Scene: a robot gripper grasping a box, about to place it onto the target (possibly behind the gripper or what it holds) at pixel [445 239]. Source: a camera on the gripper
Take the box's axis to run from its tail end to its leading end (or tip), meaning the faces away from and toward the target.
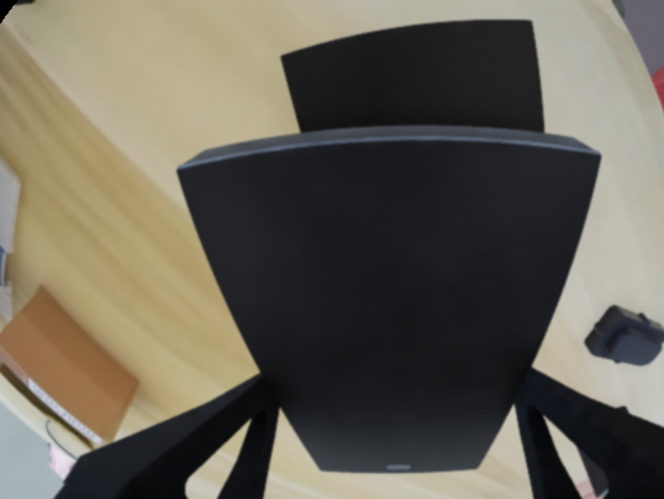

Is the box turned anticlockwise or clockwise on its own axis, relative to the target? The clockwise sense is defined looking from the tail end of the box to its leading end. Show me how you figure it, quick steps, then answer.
Across its leading end, its midline runs from (280, 366) to (512, 361)
Matched to the target, that would run from (286, 376) to (515, 350)
So it's rolled about 9° clockwise
Answer: Clockwise

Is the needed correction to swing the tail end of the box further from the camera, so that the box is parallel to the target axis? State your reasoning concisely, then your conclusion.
Leading end at (395, 366)
10 mm back along its center line: (395, 390)
If it were straight, that would be at (397, 388)
The difference has a component of 1.7 px further from the camera
At about 1.84 px/mm, that's 1.7 / 1.84 = 0.9 mm
Its tail end leans asin(0.9 / 10) = 5° that way, so its leading end points nearer to the camera
Answer: No

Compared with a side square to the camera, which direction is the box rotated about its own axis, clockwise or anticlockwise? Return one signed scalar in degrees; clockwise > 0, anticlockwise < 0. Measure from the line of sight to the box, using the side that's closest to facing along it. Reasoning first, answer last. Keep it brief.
Across its leading end, its midline runs from (280, 366) to (512, 361)
Square to the camera, that would run from (279, 364) to (511, 363)
So it's rolled about 1° anticlockwise
Answer: -1

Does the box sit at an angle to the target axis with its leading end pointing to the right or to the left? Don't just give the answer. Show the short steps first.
Leading end at (395, 366)
10 mm back along its center line: (395, 390)
If it were straight, that would be at (397, 388)
The difference has a component of 2.0 px to the left
At about 2.9 px/mm, that's 2.0 / 2.9 = 0.7 mm
Its tail end leans asin(0.7 / 10) = 4° that way, so its leading end points to the right
Answer: Right

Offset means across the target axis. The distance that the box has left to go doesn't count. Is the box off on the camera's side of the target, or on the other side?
the other side

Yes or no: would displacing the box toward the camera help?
Yes
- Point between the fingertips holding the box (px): (395, 383)
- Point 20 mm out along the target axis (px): (456, 264)
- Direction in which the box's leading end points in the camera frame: [0.01, -0.66, 0.76]
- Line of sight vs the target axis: 28 degrees
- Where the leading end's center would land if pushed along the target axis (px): (391, 308)
